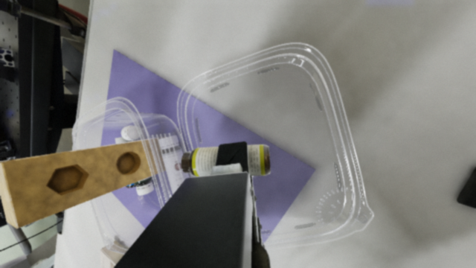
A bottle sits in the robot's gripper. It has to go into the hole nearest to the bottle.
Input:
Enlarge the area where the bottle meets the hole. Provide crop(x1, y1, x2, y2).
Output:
crop(100, 50, 310, 260)
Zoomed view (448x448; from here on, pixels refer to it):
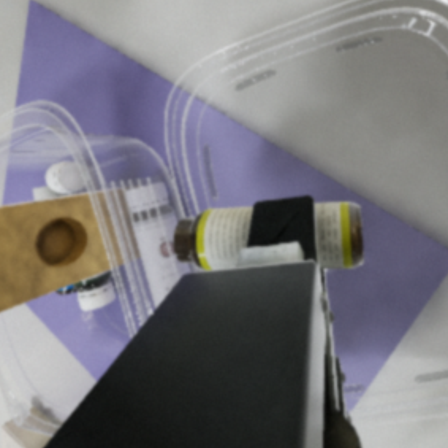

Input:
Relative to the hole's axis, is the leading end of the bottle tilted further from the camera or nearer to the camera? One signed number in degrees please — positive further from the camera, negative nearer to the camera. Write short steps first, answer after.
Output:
If it were straight, the bottle would be seen about 46° from end-on
It's seen about 61° from end-on
Its rear end leans 61 - 46 = 15° further from the camera, so its leading end points nearer to the camera
=> -15
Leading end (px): x=185, y=240
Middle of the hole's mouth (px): x=62, y=241
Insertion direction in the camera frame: [-0.90, 0.08, 0.43]
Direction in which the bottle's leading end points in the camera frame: [-0.98, 0.07, 0.18]
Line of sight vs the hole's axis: 29 degrees
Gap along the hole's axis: 84.1 mm
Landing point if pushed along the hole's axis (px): x=62, y=240
